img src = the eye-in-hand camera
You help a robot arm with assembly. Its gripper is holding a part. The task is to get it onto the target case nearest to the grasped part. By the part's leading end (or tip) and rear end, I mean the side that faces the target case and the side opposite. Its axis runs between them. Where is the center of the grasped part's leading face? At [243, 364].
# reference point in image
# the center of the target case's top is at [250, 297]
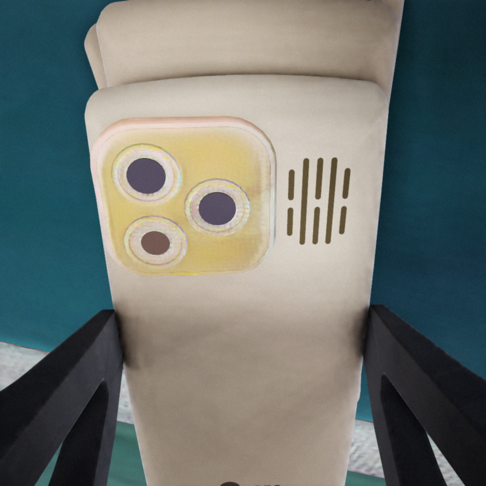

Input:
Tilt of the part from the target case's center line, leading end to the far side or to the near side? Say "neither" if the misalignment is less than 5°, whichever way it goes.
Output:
far side
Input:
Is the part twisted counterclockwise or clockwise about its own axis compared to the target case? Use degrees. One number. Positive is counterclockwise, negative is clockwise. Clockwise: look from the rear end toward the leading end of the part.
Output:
-2
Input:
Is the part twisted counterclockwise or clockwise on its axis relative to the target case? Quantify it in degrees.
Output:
2° clockwise
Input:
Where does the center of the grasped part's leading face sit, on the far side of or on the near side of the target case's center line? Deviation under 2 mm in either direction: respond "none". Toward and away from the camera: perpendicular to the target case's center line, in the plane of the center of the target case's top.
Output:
far side
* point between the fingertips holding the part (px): [243, 328]
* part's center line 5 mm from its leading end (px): [243, 380]
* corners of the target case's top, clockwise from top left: [96, 39], [376, 38], [334, 438], [189, 424]
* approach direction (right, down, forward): [0.14, -0.66, 0.73]
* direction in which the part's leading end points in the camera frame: [-0.02, -0.55, 0.84]
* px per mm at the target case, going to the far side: 2.7
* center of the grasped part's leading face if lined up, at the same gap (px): [242, 344]
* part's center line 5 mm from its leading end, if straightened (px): [240, 382]
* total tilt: 13°
